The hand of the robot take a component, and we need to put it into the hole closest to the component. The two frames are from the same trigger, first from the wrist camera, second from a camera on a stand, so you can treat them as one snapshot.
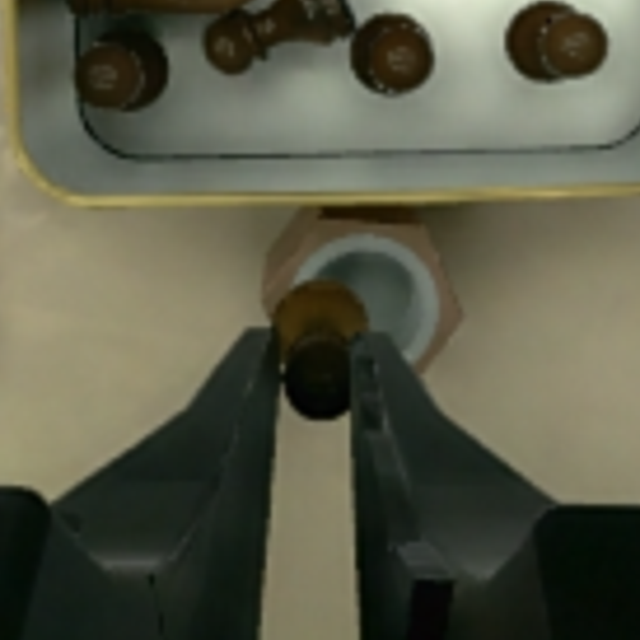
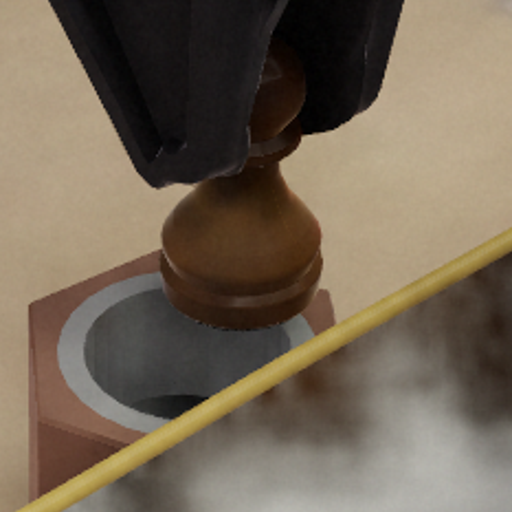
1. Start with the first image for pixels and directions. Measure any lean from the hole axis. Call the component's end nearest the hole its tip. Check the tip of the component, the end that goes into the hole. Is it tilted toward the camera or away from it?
Toward the camera

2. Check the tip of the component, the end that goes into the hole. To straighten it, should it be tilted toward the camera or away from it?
Away from it

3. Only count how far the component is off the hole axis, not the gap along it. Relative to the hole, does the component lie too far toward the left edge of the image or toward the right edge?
It lies too far toward the left edge.

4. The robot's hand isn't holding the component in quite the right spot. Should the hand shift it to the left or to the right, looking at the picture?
It should shift it to the right.
